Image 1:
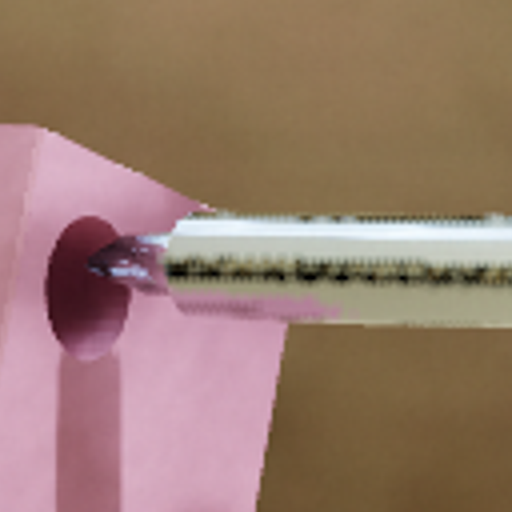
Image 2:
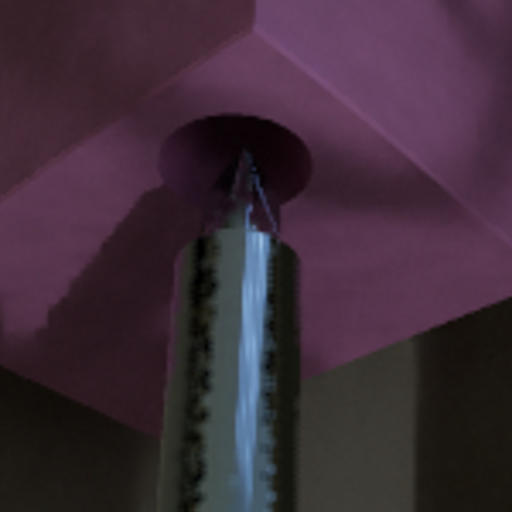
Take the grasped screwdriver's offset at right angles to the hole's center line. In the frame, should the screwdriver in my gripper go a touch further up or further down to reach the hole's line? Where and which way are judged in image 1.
down
